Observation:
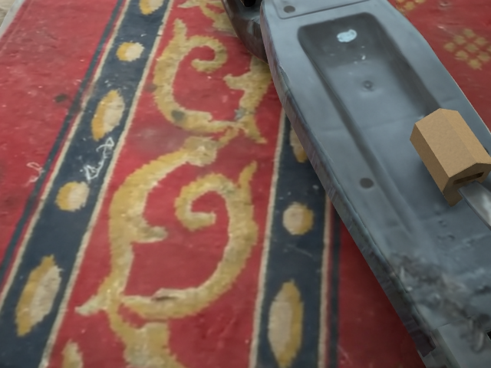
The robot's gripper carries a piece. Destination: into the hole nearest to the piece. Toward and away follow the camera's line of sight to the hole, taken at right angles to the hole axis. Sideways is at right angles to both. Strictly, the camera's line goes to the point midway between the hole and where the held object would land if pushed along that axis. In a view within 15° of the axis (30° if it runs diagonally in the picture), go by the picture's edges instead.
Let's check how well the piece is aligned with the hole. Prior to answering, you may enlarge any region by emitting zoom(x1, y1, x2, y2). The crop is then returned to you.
zoom(391, 140, 491, 240)
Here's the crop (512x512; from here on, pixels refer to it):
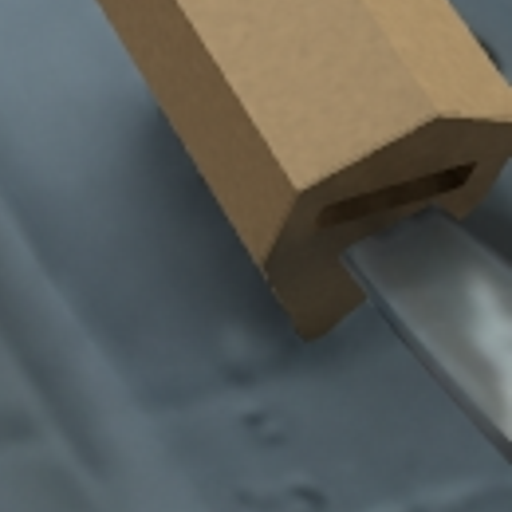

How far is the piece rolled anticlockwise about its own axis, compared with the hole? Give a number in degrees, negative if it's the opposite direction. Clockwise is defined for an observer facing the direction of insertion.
-0.9

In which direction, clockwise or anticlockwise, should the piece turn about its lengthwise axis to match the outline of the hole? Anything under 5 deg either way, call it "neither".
neither
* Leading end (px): (386, 229)
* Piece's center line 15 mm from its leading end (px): (471, 315)

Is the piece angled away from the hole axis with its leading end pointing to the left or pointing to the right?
Left

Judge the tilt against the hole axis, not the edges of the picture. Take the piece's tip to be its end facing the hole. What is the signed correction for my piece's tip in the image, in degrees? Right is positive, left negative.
10.4°

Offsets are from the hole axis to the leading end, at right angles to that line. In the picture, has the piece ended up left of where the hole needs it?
Yes
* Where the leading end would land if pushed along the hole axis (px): (371, 205)
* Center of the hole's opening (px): (393, 196)
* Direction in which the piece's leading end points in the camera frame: [-0.44, -0.71, 0.54]
